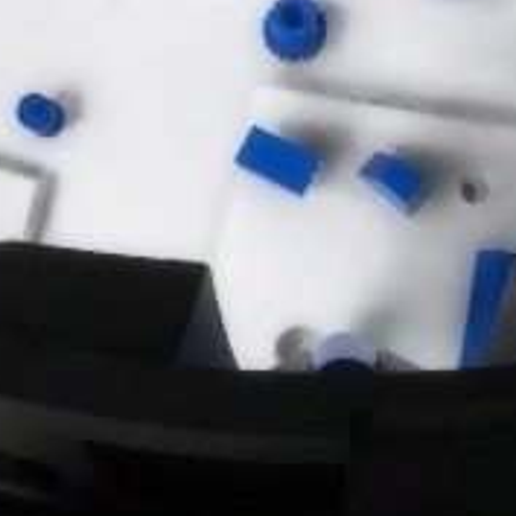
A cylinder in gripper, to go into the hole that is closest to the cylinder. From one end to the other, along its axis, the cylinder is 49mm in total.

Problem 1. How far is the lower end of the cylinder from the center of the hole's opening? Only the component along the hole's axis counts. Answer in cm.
Can't tell exactly from nearly end-on: about 0 to 1.9 cm. A look from the side would help.
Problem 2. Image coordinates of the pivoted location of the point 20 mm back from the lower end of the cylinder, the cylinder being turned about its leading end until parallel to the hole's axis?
x=348, y=370
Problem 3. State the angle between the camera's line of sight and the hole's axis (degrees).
9.3°
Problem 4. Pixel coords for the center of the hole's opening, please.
x=302, y=351
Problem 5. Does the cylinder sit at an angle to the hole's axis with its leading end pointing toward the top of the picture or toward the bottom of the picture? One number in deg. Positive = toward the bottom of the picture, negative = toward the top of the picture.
0.7
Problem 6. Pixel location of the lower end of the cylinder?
x=343, y=358
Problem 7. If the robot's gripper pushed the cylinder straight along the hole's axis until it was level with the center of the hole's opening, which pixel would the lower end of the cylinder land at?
x=340, y=351
